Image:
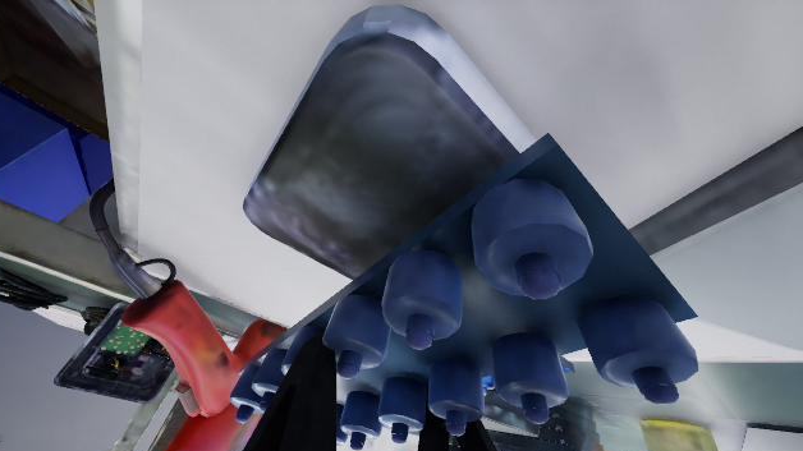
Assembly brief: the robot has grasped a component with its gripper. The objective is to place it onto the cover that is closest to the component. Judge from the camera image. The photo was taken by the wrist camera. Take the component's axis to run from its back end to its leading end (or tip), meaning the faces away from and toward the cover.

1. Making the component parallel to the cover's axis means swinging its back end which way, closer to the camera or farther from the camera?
farther
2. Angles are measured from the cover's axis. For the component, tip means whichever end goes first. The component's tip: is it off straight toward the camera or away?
Away, by 15.0°.
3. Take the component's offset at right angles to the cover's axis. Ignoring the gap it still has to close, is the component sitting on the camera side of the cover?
No
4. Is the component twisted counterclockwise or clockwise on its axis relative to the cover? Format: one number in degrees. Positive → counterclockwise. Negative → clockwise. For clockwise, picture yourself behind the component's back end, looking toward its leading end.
+1.5
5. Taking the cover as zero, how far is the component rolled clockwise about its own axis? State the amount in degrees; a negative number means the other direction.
-1.5
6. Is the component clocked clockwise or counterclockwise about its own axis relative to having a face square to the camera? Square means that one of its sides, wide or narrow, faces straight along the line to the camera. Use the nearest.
clockwise
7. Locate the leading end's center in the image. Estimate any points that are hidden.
(389, 340)
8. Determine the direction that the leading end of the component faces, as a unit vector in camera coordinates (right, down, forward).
[0.16, -0.61, 0.78]
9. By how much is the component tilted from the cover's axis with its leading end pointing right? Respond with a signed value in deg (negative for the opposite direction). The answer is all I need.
-0.9
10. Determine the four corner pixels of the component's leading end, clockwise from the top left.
(244, 362), (548, 132), (682, 297), (339, 407)
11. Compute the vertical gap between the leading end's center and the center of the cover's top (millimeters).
36.8
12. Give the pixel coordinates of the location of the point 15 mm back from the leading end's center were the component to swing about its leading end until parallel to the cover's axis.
(381, 383)
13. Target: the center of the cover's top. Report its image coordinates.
(398, 238)
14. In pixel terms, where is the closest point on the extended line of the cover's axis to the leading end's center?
(378, 323)
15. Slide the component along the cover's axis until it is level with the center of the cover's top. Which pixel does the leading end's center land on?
(406, 261)
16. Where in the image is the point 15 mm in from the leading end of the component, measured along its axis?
(382, 380)
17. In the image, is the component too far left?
No
